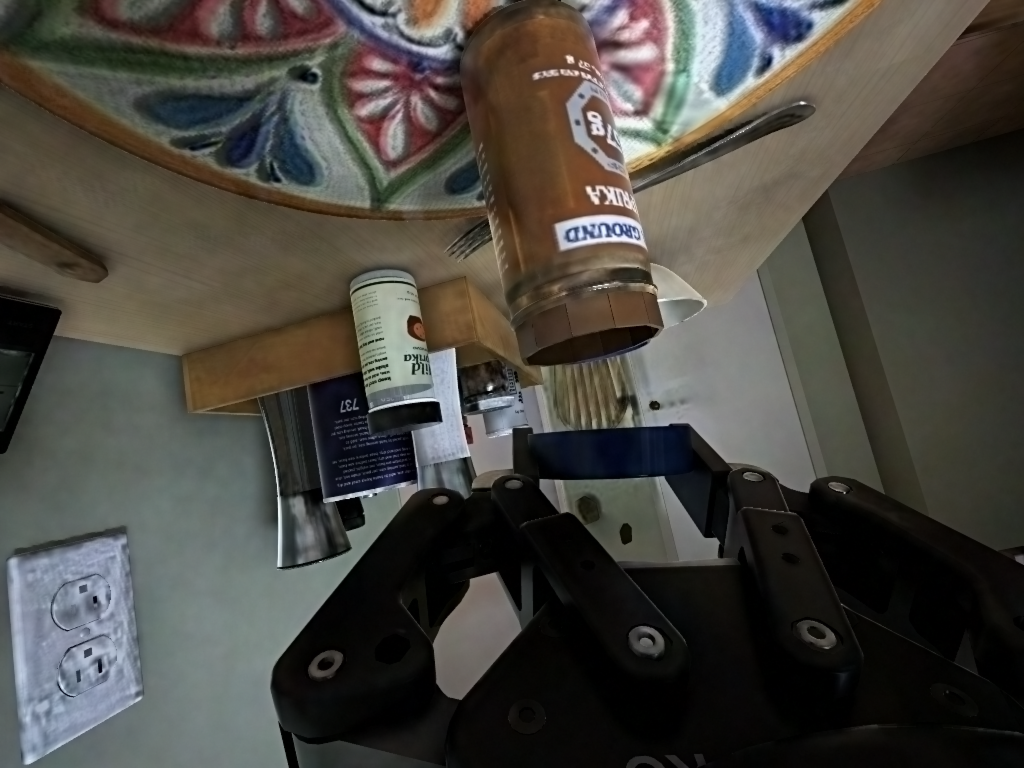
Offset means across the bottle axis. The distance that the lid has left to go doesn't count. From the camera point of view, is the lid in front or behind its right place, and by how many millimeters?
Behind, 7.5 mm
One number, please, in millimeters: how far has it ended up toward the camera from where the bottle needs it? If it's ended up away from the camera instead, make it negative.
-7.5 mm
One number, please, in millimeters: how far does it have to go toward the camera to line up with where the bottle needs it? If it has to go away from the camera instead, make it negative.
+7.5 mm
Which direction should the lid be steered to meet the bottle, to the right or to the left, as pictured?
It should be steered to the right.
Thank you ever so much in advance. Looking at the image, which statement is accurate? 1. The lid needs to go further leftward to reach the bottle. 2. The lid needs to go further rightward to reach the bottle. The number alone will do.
2
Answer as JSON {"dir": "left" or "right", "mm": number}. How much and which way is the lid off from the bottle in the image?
{"dir": "left", "mm": 1.0}
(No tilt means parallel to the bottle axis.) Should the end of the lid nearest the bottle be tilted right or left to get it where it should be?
left
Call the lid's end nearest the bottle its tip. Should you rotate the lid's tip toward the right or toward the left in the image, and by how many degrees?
Toward the left, 9°
